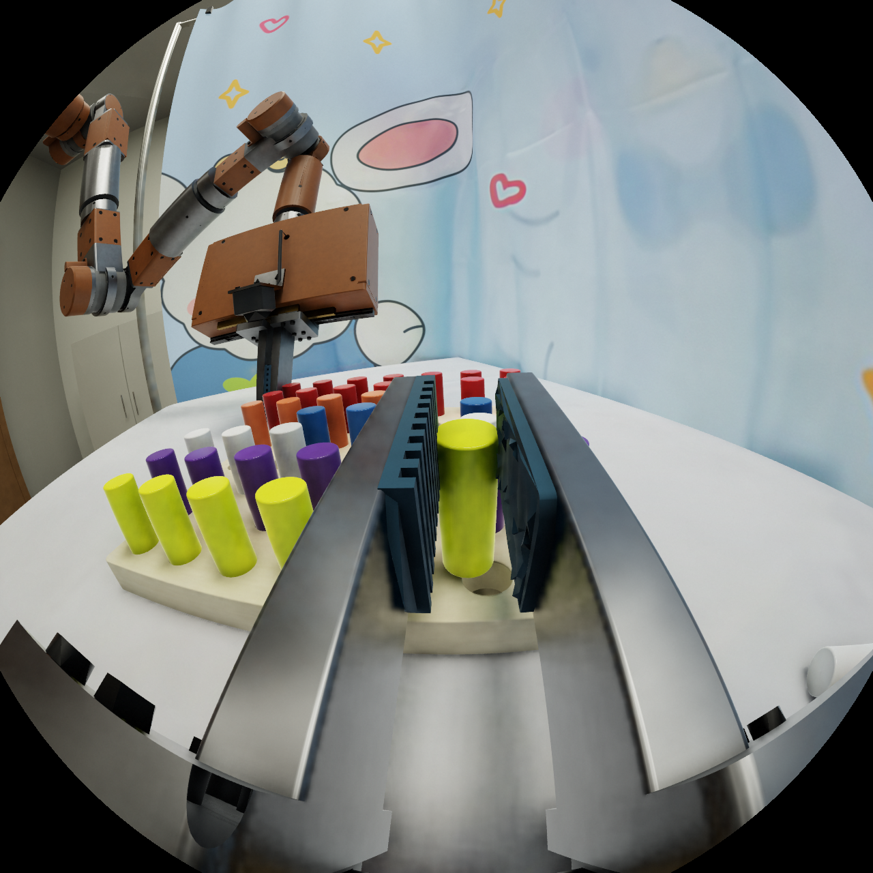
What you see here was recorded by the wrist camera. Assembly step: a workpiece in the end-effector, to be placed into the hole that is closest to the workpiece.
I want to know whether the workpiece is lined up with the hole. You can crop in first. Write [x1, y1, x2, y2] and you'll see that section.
[390, 390, 660, 660]
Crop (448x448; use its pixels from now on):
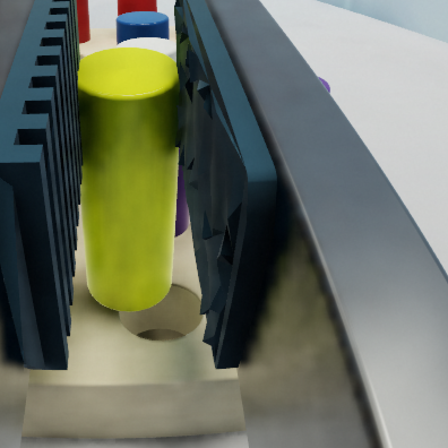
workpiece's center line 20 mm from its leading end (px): (128, 191)
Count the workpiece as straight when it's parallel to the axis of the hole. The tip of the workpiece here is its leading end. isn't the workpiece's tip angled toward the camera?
no
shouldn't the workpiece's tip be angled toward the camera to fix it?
yes
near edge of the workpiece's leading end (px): (128, 313)
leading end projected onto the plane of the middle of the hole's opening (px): (129, 290)
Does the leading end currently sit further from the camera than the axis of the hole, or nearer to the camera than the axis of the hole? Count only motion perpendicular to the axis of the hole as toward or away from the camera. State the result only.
further
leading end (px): (129, 280)
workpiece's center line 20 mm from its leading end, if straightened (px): (127, 181)
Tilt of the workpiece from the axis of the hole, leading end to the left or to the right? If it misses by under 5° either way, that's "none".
none
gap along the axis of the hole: 2 mm
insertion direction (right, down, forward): [0.06, 0.94, 0.34]
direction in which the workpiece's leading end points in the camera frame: [0.06, 0.88, 0.46]
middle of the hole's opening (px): (161, 309)
